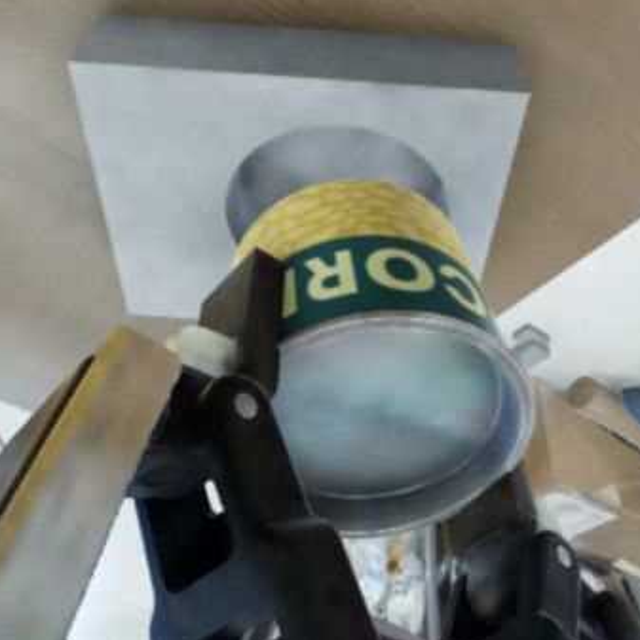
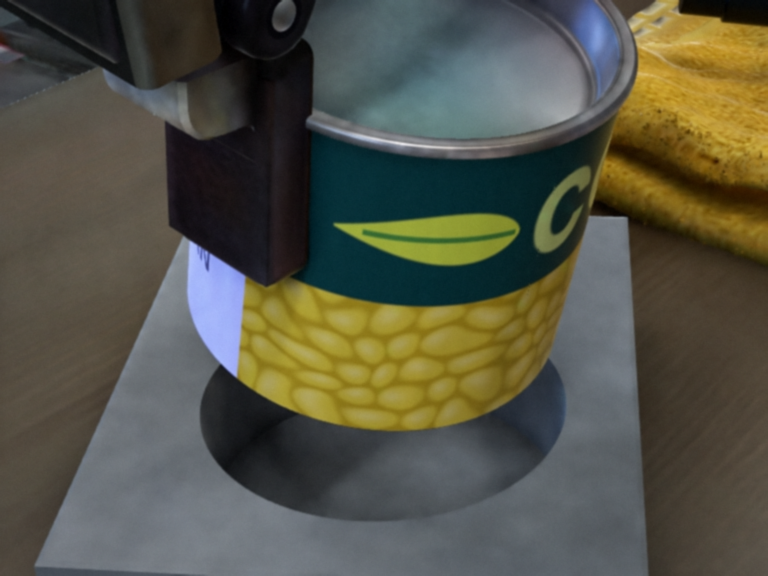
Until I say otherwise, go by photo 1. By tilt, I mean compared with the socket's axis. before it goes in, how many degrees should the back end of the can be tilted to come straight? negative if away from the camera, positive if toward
-10.4°
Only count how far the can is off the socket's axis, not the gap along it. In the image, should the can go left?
Yes
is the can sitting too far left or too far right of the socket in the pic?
too far right
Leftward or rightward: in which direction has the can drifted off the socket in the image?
Rightward
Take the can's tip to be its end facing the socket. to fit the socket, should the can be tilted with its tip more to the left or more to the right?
right
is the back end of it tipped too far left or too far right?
right
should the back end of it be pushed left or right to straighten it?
left
